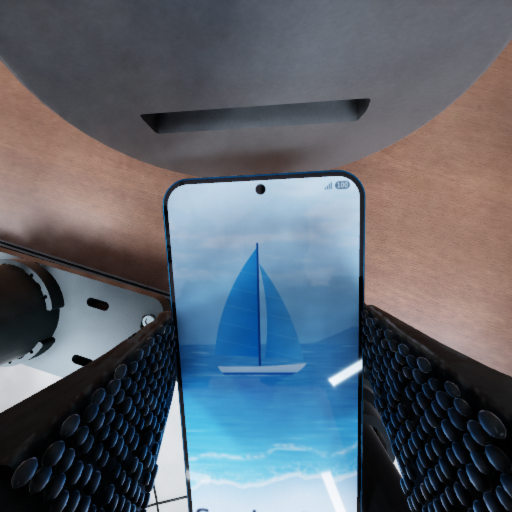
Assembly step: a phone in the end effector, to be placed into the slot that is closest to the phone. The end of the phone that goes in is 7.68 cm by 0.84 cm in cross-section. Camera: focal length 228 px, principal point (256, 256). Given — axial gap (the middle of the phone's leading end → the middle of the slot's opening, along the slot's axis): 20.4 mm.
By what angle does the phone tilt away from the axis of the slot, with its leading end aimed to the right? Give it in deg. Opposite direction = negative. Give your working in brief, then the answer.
Leading end at (263, 174)
50 mm back along its center line: (265, 302)
If it were straight, that would be at (265, 306)
The difference has a component of 0.3 px to the right
At about 2.55 px/mm, that's 0.3 / 2.55 = 0.1 mm
Its tail end leans asin(0.1 / 50) = 0° that way
=> 0
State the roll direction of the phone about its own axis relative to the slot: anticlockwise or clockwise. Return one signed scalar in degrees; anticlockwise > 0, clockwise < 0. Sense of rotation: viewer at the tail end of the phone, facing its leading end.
-1
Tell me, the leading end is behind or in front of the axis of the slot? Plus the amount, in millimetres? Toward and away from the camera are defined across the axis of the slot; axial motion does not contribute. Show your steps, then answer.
Leading end at (263, 174), slot at (253, 117)
Gap along the axis ≈ 20.4 mm
Pushed straight in, it lands at (261, 121)
Its miss has a component of 4.1 px away from the viewer
Scale that way ≈ 1.61 px/mm
Offset = 4.1 / 1.61 = 2.5 mm
=> 2.5 mm behind
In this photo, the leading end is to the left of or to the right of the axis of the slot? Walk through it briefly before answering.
Leading end at (263, 174), slot at (253, 117)
Gap along the axis ≈ 20.4 mm
Pushed straight in, it lands at (261, 121)
Its miss has a component of 8.5 px to the right
Scale that way ≈ 2.66 px/mm
Offset = 8.5 / 2.66 = 3.2 mm
=> right
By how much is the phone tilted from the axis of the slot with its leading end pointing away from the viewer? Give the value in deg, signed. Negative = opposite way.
-7
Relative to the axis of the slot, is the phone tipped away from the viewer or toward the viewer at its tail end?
away
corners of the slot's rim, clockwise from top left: (138, 114), (374, 97), (359, 120), (156, 134)
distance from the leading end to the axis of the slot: 4.1 mm
